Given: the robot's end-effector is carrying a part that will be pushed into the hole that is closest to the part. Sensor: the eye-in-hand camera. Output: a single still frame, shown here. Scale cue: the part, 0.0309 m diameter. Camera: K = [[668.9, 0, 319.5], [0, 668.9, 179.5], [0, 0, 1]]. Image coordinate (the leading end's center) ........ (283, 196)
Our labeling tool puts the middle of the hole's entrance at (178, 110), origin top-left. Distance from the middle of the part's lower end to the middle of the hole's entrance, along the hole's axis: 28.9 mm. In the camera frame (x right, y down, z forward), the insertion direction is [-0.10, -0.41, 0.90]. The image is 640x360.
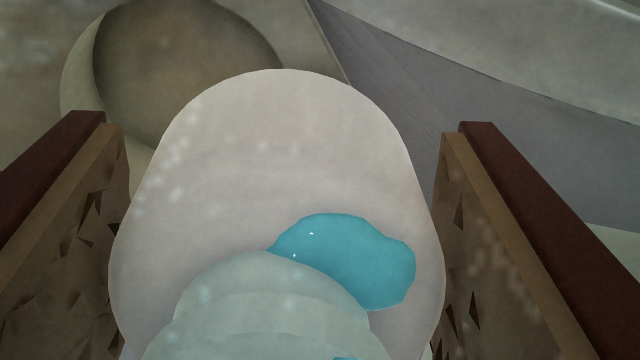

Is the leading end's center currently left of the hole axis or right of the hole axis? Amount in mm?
14.9 mm right
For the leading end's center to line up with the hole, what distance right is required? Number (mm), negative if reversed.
-14.9
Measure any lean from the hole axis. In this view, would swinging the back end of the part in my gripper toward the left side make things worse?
Yes
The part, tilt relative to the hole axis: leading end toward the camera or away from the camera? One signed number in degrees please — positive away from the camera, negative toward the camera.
-0.9
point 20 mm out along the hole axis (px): (163, 160)
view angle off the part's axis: 26.4 degrees
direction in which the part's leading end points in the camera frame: [-0.03, -0.42, 0.91]
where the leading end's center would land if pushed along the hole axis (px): (274, 116)
